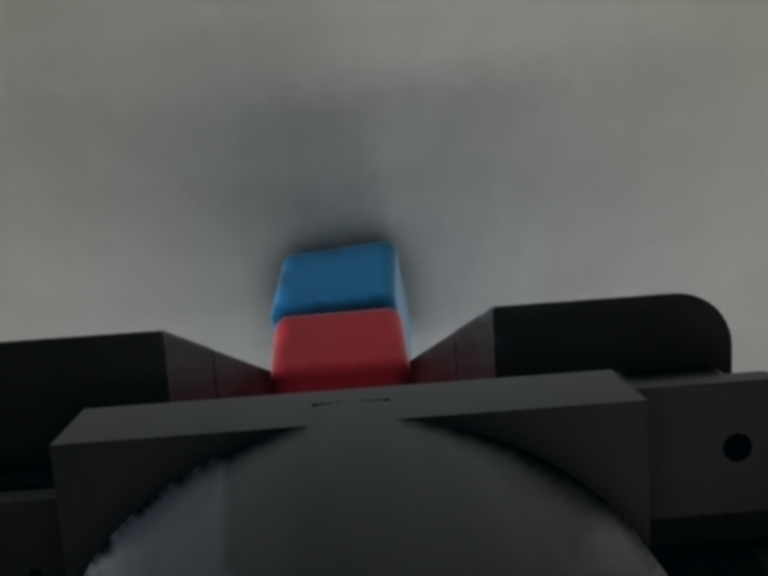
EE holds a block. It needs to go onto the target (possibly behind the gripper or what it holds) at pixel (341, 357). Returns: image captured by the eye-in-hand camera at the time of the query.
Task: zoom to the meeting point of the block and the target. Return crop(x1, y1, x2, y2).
crop(220, 230, 450, 460)
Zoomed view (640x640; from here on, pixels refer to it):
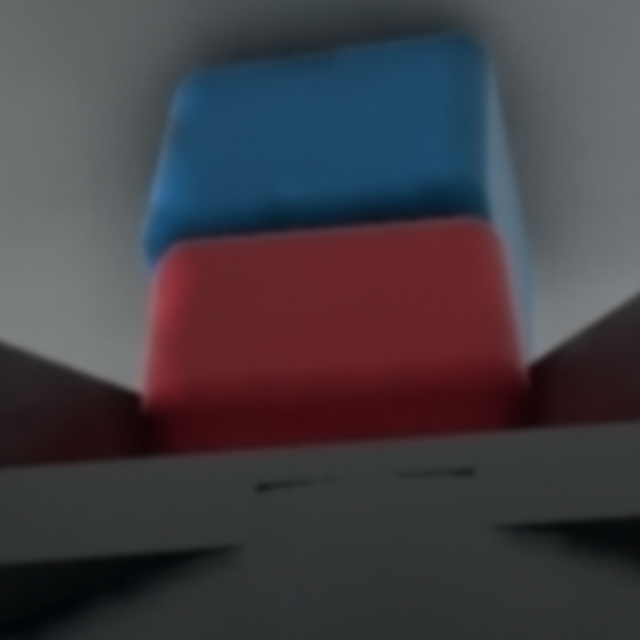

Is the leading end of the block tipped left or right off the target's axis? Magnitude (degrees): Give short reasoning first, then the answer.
Leading end at [342, 379]
10 mm back along its center line: [345, 446]
If it were straight, that would be at [334, 463]
The difference has a component of 9.4 px right
At about 14.22 px/mm, that's 9.4 / 14.22 = 0.7 mm
Its rear end leans asin(0.7 / 10) = 4° that way, so its leading end points left
Answer: left, 4°

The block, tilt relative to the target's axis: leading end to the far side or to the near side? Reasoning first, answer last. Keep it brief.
If it were straight, the block would be seen about 37° from end-on
It's seen about 28° from end-on
Its rear end leans 37 - 28 = 9° to the near side, so its leading end points to the far side
Answer: far side

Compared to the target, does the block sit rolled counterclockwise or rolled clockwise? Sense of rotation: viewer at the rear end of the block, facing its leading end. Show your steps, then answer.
Across its leading end, its midline runs from [177, 393] to [507, 364]
Matched to the target, that would run from [180, 410] to [504, 347]
So it's rolled about 7° clockwise
Answer: clockwise

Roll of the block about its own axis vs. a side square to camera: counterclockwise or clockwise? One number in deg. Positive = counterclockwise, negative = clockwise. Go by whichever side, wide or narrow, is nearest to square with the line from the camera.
+3

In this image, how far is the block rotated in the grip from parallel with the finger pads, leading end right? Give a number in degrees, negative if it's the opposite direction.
0

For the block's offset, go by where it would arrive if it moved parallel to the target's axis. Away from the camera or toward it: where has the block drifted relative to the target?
Toward it

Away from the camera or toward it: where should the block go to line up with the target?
Away from it
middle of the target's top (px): [339, 354]
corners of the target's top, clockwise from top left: [138, 242], [474, 194], [530, 460], [214, 501]
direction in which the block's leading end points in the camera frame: [-0.06, -0.40, 0.92]
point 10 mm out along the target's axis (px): [330, 435]
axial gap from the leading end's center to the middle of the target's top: 5.5 mm
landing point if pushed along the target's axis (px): [347, 335]
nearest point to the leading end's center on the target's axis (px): [334, 397]
